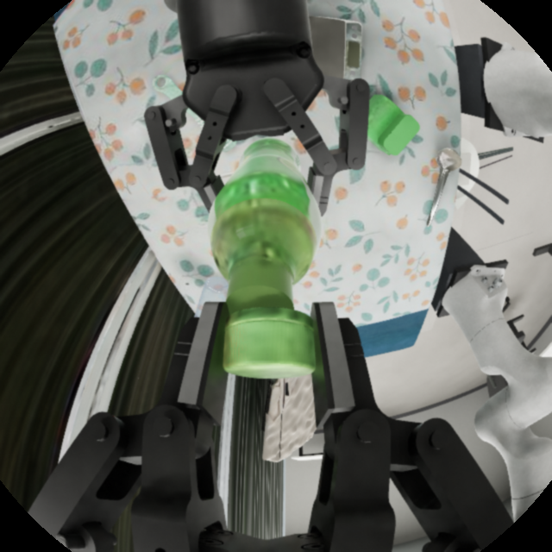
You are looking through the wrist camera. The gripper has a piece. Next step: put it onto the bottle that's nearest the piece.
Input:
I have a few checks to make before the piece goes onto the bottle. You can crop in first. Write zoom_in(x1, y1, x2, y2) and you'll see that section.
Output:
zoom_in(170, 260, 340, 430)
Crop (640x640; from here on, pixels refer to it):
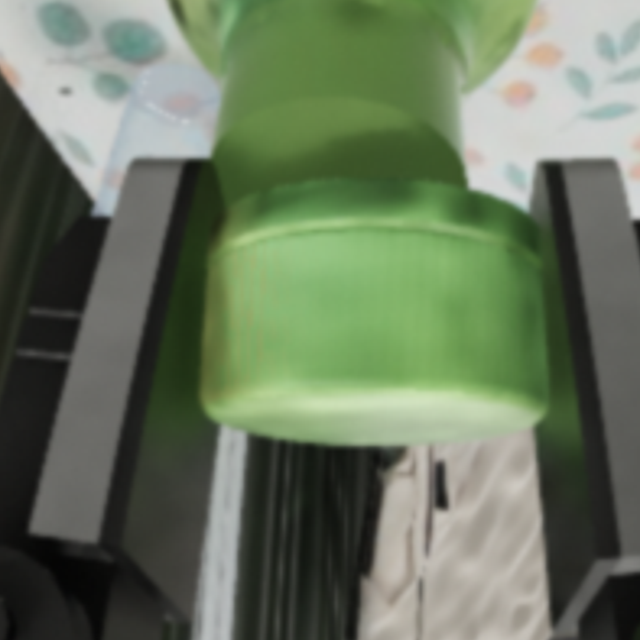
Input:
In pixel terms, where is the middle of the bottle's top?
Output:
(336, 191)
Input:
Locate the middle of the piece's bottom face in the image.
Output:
(375, 245)
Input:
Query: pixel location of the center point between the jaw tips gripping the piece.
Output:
(374, 275)
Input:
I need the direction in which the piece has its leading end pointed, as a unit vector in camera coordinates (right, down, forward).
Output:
[0.00, -0.84, 0.54]
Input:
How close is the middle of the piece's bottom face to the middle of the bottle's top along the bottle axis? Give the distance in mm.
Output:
6 mm
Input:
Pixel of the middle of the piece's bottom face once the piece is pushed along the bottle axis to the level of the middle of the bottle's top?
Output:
(377, 194)
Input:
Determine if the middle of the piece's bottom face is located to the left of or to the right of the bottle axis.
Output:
right
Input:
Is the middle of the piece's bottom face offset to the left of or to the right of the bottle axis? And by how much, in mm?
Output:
right, 4 mm
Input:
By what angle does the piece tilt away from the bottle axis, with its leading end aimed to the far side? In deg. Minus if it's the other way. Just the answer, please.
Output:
-15.9
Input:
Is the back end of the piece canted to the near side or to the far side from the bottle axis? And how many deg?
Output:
far side, 15.9°
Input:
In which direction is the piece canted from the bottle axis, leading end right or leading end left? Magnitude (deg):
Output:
left, 1.2°
